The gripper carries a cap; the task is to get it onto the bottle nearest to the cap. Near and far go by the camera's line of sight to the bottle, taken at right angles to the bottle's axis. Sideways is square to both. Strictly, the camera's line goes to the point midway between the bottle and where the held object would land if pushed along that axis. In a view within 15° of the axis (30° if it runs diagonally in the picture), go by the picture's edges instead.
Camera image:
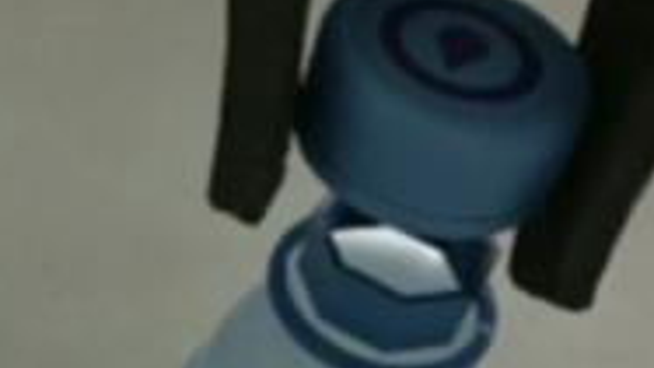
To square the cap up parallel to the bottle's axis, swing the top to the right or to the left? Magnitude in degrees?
0°
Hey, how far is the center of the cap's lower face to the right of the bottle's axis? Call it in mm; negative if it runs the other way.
-3
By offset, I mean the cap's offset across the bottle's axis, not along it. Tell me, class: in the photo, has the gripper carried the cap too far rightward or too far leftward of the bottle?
It has carried it too far leftward.
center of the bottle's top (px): (408, 231)
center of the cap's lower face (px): (421, 143)
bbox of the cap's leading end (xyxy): [293, 60, 549, 240]
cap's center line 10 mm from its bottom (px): (450, 73)
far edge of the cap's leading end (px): (452, 73)
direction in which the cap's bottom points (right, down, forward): [-0.17, 0.58, 0.79]
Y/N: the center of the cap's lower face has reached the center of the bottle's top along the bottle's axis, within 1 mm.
no
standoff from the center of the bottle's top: 15 mm
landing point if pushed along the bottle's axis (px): (385, 233)
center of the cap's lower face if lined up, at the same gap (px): (446, 142)
